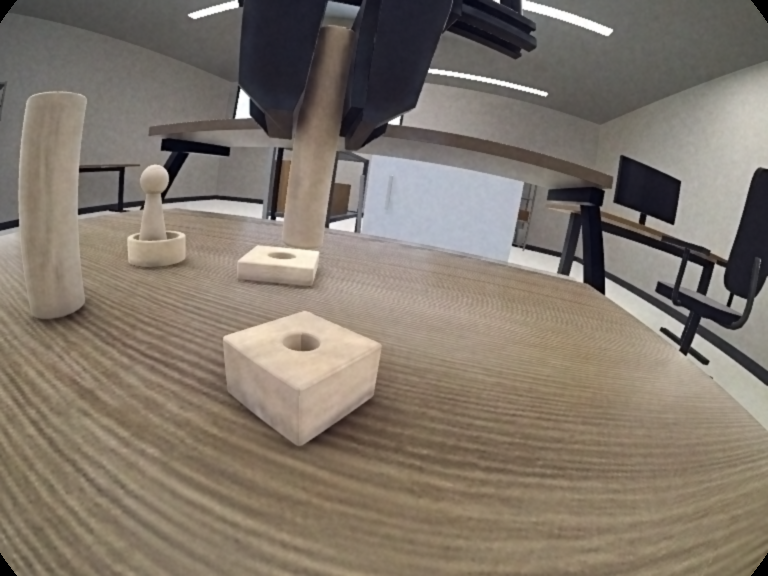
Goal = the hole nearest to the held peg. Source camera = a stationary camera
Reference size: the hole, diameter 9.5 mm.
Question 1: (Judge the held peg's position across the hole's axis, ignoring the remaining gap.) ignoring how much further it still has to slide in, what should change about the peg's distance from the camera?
make it farther

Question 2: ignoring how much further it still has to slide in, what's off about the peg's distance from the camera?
it's too close

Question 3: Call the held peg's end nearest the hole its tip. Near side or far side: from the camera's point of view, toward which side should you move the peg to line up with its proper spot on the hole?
Far side

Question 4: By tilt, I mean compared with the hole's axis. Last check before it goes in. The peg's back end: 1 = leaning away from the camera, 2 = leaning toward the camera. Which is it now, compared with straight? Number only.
2

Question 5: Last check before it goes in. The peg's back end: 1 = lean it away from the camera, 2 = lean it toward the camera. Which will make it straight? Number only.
1

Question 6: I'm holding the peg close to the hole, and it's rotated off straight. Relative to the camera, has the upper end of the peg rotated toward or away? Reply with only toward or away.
toward

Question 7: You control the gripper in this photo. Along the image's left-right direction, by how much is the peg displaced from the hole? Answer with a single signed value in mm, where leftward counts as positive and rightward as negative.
+1.4 mm

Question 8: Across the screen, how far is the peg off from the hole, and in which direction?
1.4 mm to the left

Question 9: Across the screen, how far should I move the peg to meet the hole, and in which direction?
1.4 mm to the right
